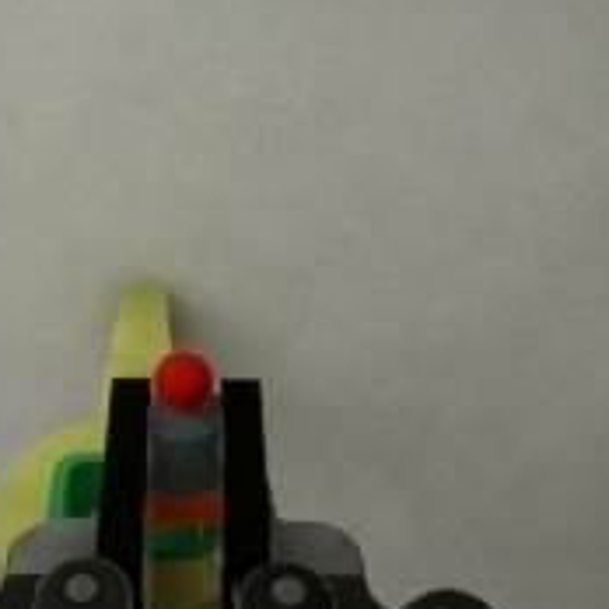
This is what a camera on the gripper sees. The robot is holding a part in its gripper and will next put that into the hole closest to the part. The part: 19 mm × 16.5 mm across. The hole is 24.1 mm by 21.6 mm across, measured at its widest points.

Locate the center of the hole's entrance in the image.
(132, 503)
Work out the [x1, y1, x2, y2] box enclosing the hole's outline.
[56, 460, 203, 550]
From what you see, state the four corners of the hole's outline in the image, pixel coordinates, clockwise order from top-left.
(68, 460), (200, 461), (203, 550), (56, 549)
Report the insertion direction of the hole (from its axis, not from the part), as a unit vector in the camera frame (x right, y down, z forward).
[0.00, 0.89, 0.46]
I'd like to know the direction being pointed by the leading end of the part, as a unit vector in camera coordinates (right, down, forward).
[0.01, 0.86, 0.52]
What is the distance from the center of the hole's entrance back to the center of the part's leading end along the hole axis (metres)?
0.0022
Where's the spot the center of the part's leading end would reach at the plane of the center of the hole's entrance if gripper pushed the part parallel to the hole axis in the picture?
(184, 505)
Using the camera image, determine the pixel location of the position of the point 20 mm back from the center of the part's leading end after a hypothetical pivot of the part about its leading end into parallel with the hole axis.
(185, 403)
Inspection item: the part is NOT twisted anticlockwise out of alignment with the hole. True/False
False
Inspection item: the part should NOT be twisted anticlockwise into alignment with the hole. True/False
True
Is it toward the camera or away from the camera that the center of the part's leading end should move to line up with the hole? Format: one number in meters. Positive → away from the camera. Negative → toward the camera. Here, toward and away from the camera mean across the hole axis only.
+0.0008
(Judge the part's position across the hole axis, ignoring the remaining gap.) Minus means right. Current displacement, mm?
-8.9 mm
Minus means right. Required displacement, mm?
8.9 mm
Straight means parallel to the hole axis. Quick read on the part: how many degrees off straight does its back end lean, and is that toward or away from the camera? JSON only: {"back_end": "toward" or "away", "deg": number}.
{"back_end": "toward", "deg": 4}
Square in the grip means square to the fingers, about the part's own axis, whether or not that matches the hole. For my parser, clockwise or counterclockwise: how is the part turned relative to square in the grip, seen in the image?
counterclockwise
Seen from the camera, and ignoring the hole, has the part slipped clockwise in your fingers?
No
